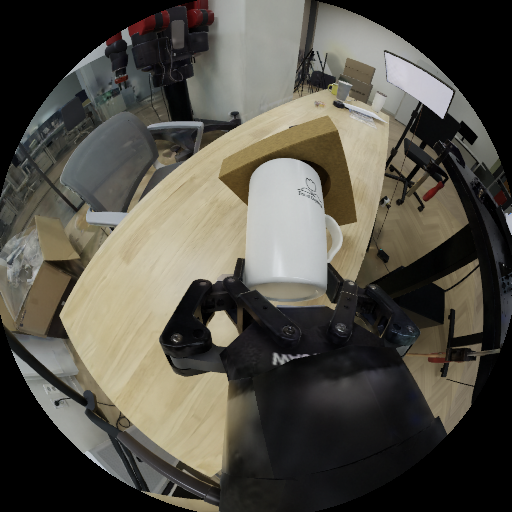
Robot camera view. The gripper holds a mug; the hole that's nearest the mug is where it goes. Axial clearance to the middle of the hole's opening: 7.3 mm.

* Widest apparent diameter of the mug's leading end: 71 px
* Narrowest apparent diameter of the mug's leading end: 52 px
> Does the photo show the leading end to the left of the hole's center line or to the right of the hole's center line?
Left
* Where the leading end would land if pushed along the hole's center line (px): (284, 182)
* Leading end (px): (285, 186)
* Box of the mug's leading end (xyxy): [249, 157, 320, 209]
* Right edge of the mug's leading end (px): (320, 185)
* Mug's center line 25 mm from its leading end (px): (285, 201)
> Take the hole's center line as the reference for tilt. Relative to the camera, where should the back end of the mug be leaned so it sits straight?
Away from the camera
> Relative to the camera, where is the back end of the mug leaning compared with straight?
Toward the camera
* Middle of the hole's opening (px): (296, 187)
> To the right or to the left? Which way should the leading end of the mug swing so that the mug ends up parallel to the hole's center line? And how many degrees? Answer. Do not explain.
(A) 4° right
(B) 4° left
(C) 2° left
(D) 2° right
C
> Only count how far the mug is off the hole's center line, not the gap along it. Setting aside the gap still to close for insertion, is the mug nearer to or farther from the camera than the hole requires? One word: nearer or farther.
nearer
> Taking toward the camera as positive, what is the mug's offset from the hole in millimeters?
9.6 mm
